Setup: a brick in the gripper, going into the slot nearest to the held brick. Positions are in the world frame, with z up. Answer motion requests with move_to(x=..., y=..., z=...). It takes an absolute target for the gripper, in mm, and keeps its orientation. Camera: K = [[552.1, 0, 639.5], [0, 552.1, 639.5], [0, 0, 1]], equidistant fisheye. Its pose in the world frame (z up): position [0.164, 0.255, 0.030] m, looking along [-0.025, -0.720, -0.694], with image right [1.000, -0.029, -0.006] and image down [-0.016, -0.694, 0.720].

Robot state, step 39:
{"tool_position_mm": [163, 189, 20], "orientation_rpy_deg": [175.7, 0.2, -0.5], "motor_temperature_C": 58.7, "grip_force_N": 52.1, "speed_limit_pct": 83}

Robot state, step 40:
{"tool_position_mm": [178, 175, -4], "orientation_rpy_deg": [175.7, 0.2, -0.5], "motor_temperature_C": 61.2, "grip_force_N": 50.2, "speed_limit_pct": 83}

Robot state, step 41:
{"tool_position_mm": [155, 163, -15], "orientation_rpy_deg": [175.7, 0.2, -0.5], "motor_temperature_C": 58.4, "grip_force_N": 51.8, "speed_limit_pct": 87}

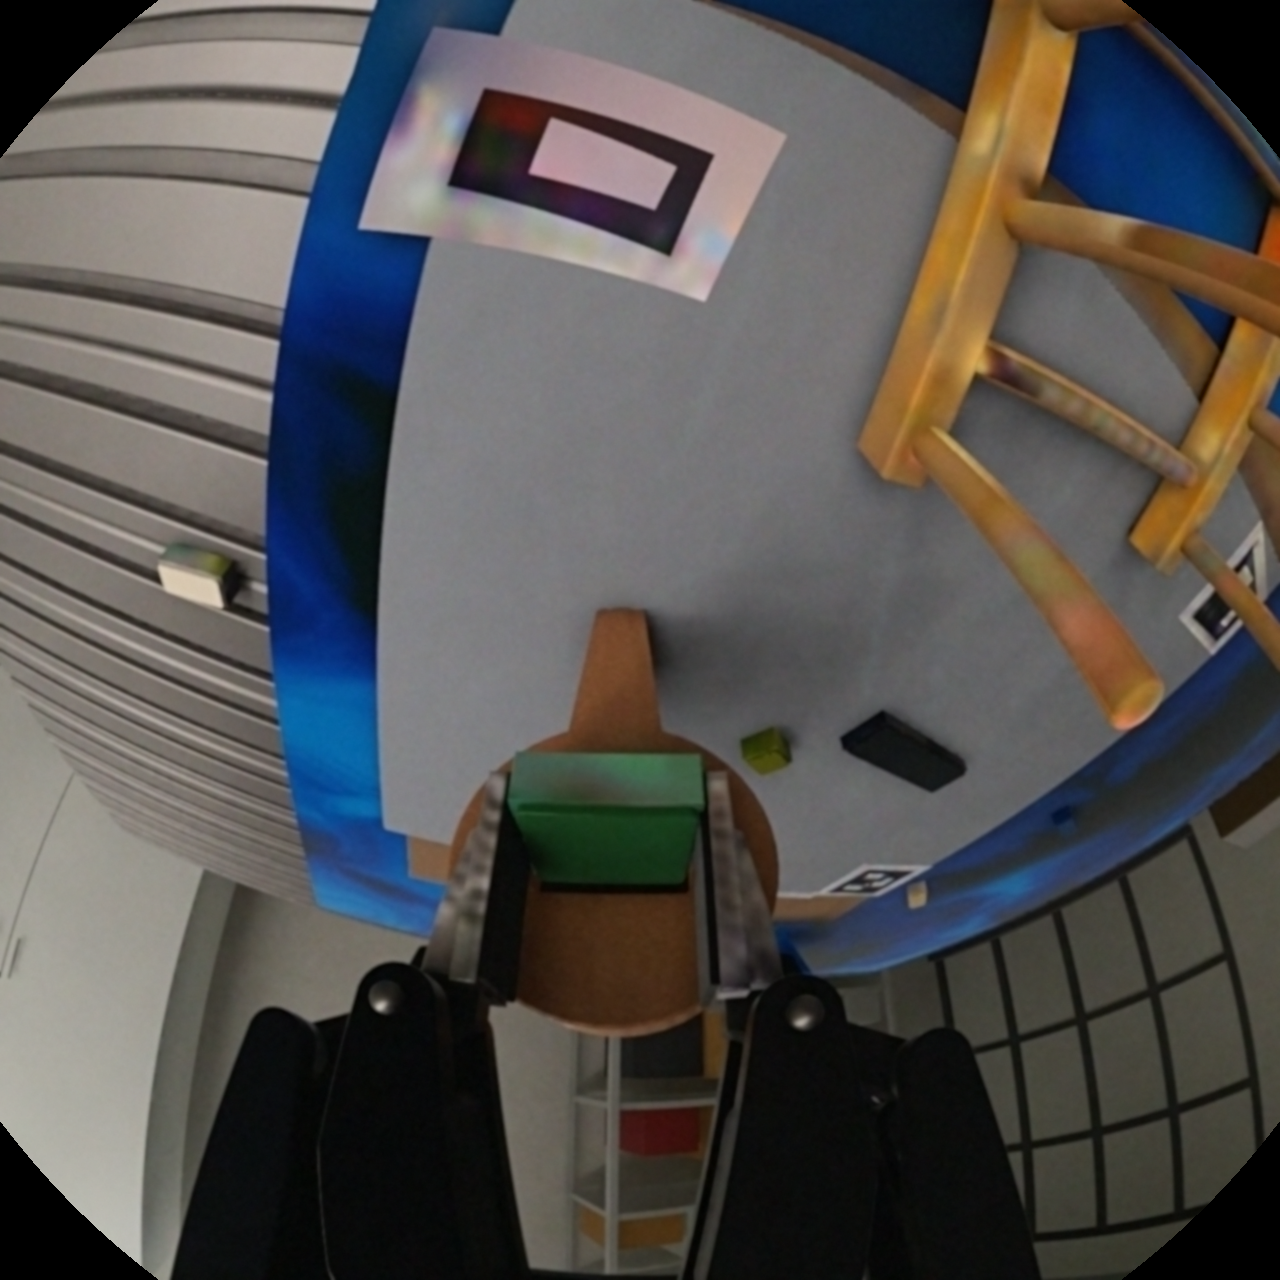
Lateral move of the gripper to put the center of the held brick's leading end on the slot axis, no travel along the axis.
move_to(x=154, y=163, z=-17)
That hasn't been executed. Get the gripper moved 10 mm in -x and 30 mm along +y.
move_to(x=145, y=193, z=-15)
